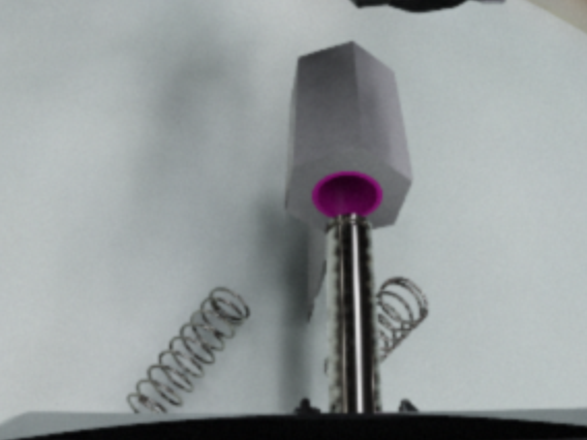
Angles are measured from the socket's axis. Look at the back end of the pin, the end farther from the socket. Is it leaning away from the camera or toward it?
Away
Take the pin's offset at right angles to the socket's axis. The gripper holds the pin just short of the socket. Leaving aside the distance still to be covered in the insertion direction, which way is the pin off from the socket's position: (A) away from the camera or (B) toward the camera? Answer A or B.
A
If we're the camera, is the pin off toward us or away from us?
away from us
